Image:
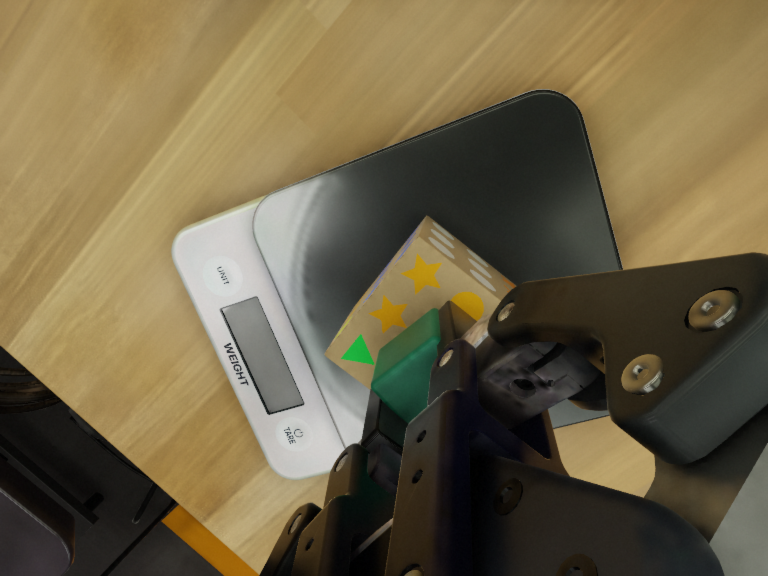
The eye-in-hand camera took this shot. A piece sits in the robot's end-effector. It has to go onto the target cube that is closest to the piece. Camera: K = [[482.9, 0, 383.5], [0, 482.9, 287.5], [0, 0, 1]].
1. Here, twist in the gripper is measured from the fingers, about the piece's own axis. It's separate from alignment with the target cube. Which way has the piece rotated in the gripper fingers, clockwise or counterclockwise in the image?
Clockwise
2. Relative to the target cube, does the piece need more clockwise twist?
No.
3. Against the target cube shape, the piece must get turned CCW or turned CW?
CCW
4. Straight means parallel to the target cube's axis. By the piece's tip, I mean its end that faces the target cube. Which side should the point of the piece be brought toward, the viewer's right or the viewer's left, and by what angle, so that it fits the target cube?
The viewer's right, 3°
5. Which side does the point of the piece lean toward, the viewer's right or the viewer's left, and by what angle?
The viewer's left, 3°
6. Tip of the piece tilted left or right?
Left
